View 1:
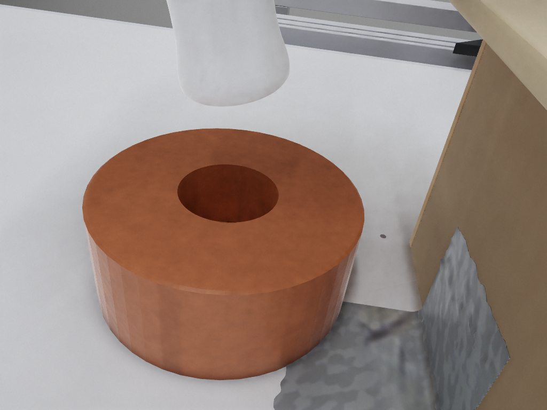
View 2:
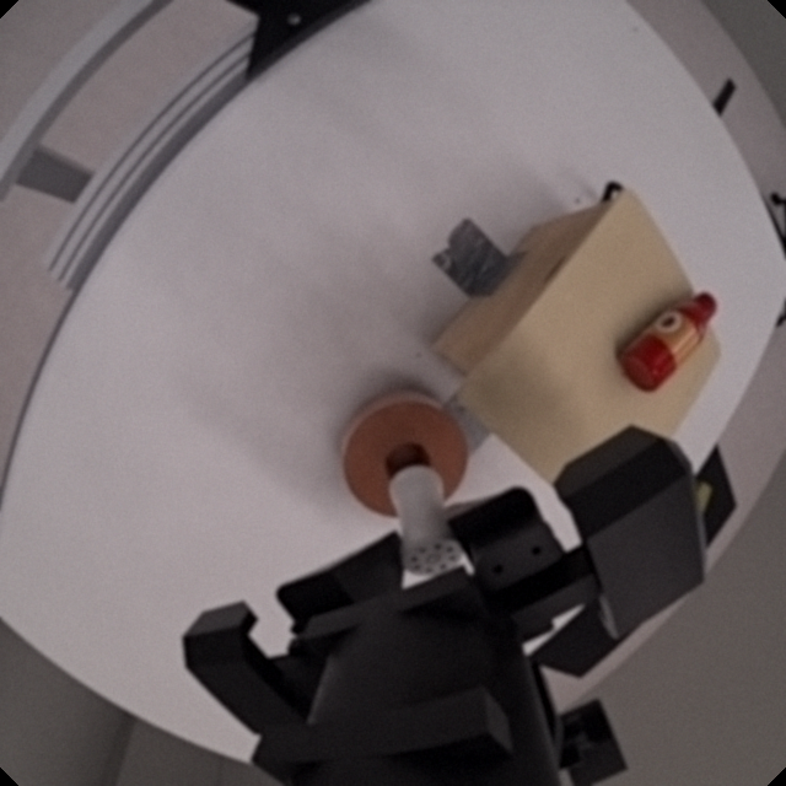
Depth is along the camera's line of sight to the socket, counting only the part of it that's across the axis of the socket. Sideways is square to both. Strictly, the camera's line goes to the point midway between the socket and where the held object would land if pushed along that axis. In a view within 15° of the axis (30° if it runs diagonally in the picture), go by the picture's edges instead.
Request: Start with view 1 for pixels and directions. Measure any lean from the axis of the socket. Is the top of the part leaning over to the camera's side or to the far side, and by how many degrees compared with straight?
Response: To the camera's side, 5.6 degrees.

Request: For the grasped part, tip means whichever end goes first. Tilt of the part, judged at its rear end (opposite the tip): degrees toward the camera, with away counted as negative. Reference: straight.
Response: 5.6°

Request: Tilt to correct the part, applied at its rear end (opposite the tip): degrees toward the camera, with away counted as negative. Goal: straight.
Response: -5.6°

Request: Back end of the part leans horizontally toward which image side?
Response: Left

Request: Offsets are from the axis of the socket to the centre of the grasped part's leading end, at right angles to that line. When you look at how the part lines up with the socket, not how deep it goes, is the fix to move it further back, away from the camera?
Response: No

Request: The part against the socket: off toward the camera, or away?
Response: away

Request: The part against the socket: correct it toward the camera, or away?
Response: toward the camera
